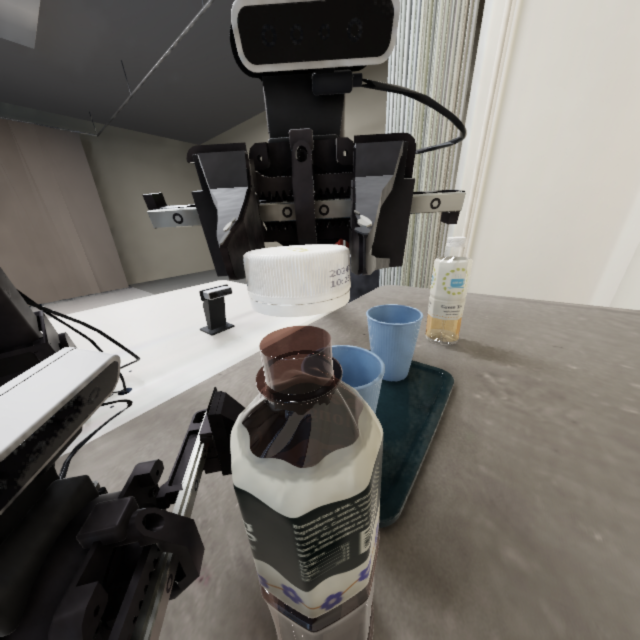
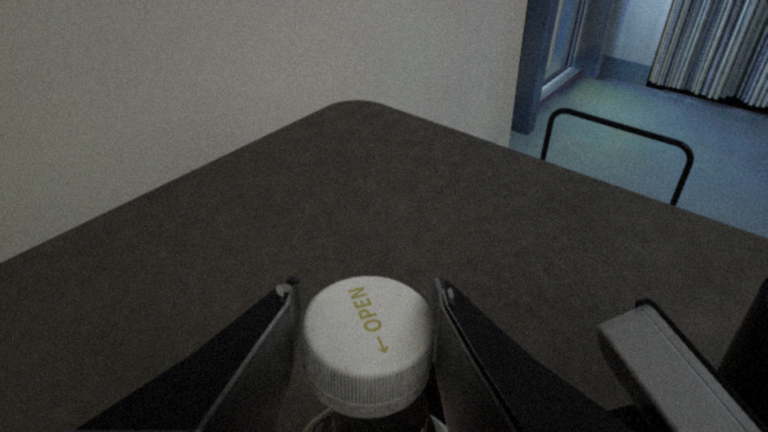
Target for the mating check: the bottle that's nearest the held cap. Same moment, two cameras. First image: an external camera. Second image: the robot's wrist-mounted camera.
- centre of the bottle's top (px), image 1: (295, 339)
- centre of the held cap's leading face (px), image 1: (301, 299)
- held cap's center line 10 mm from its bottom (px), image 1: (298, 267)
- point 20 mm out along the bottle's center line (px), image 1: (289, 281)
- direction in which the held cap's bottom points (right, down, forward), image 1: [0.05, 0.93, 0.37]
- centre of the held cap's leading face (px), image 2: (367, 362)
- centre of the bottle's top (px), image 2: (380, 406)
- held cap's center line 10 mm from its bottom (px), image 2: (367, 334)
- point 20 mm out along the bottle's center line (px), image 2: (382, 355)
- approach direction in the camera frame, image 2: [-0.03, 0.80, 0.60]
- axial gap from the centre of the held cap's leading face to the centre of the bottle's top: 1.46 cm
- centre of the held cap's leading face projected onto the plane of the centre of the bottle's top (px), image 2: (367, 398)
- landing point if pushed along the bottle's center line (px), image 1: (304, 341)
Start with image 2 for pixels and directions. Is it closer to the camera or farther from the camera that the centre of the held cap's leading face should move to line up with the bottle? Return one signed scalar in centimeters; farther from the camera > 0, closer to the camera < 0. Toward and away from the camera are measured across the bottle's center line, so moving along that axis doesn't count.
-0.21
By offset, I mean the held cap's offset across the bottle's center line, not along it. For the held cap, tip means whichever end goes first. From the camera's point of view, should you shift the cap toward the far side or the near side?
The near side
